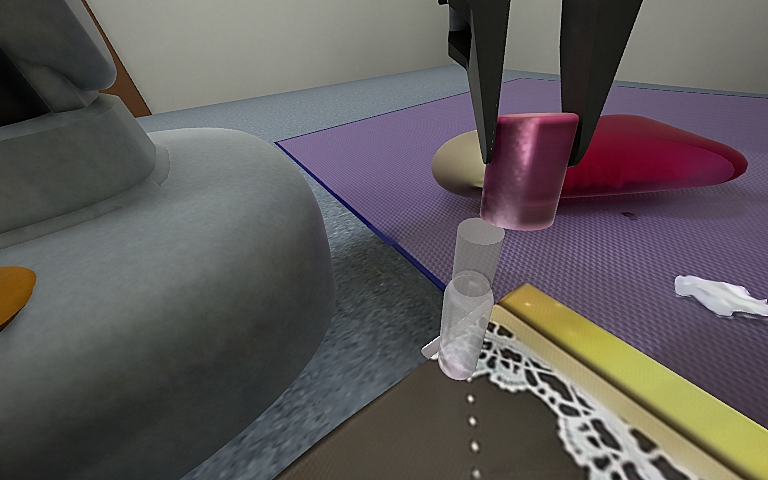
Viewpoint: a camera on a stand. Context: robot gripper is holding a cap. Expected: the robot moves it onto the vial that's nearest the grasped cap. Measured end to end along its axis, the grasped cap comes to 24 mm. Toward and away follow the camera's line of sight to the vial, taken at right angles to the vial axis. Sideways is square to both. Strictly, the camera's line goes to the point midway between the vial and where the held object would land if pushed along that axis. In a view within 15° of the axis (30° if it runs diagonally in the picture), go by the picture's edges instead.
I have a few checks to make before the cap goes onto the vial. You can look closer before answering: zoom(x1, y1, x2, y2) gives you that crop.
zoom(360, 70, 620, 330)
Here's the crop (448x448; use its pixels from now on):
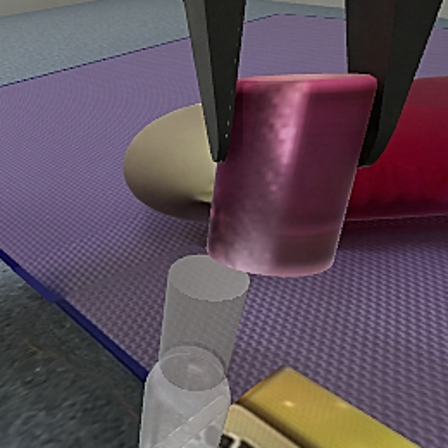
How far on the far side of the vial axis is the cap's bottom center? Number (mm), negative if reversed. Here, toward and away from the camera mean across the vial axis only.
-0.4
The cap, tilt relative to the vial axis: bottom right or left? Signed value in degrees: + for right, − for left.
3
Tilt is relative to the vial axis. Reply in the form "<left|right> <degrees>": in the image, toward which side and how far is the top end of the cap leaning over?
left 3
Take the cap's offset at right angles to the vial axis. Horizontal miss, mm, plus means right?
7.4 mm
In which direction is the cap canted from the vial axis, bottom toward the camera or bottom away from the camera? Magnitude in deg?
toward, 13°
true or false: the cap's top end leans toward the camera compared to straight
false
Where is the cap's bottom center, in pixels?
(266, 253)
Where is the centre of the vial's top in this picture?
(208, 276)
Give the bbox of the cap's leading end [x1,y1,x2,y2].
[206, 235, 332, 276]
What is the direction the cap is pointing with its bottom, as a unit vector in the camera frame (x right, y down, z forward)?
[0.04, 0.90, 0.44]
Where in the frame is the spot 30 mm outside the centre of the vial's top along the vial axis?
(244, 78)
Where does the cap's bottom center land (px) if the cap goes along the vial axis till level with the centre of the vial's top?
(257, 286)
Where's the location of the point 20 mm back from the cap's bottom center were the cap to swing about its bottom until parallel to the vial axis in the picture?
(304, 115)
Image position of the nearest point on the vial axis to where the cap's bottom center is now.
(214, 243)
